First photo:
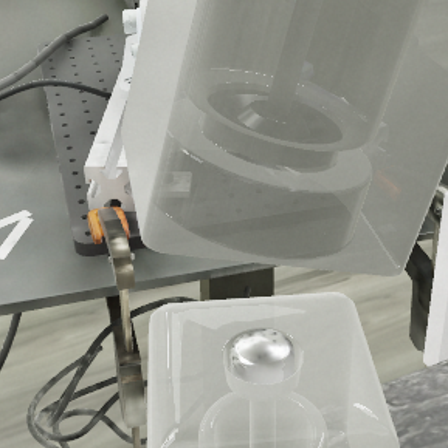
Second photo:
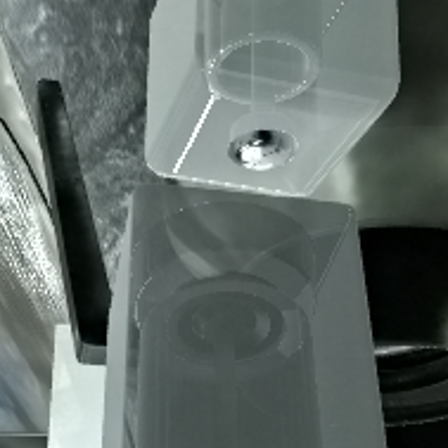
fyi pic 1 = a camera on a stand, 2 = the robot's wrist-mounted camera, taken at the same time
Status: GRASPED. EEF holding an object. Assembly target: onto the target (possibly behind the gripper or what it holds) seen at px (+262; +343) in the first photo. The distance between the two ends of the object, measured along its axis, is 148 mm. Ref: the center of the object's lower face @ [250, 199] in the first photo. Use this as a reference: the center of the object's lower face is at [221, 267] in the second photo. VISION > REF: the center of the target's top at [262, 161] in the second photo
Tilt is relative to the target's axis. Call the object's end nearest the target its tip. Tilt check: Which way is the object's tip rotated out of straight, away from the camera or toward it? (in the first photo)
The tip is rotated 5° toward the camera.

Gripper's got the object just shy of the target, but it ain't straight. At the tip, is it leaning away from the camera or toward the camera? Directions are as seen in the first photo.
Toward

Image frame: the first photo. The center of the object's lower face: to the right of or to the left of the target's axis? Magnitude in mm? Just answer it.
1.9 mm left

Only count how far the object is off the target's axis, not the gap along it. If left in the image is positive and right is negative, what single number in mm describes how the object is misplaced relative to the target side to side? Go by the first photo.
+1.9 mm

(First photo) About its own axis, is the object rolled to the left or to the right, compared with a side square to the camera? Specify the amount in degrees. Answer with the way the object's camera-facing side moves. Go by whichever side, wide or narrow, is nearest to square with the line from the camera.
20 degrees right

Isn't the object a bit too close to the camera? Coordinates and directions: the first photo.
No

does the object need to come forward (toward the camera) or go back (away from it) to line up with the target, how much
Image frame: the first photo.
forward, 9.1 mm

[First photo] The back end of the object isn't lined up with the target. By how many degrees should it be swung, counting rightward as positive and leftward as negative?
-15°

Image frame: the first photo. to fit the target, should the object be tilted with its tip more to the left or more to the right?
right
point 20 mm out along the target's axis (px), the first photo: [261, 262]
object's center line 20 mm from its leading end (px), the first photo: [279, 103]
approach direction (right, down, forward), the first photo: [0.02, 0.85, 0.52]
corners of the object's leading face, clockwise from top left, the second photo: [134, 178], [360, 202], [294, 340], [107, 321]
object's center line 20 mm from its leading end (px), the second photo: [223, 337]
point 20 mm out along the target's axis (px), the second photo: [262, 238]
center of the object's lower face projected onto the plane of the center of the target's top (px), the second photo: [223, 157]
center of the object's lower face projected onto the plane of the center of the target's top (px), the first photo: [252, 314]

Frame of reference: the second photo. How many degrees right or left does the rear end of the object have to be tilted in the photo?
2° left.

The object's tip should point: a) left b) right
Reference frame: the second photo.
b
